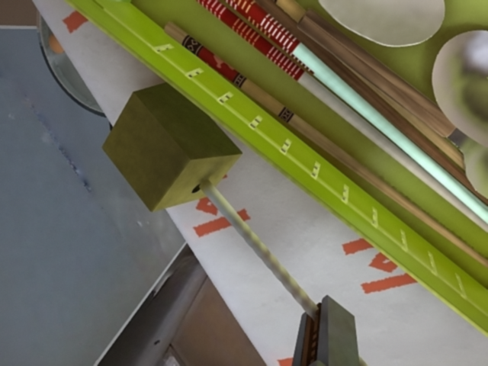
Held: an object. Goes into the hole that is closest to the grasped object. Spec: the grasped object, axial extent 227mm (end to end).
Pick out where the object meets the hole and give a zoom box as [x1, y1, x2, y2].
[160, 160, 260, 260]
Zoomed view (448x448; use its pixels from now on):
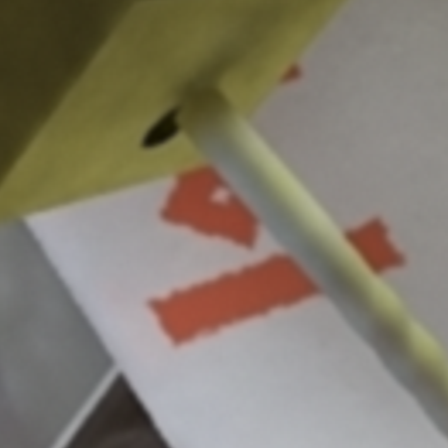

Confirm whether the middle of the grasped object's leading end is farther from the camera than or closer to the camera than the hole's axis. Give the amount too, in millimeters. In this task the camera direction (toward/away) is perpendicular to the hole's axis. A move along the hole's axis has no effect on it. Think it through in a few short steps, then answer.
Leading end at (193, 101), hole at (168, 126)
Gap along the axis ≈ 1.4 mm
Pushed straight in, it lands at (185, 92)
Its miss has a component of 15.2 px closer to the camera
Scale that way ≈ 2.99 px/mm
Offset = 15.2 / 2.99 = 5.1 mm
Final answer: Closer, 5.1 mm

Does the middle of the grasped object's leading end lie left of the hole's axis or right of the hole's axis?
Right

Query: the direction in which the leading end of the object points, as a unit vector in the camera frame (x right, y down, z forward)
[-0.64, -0.72, 0.25]

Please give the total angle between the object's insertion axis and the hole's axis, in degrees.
1 deg
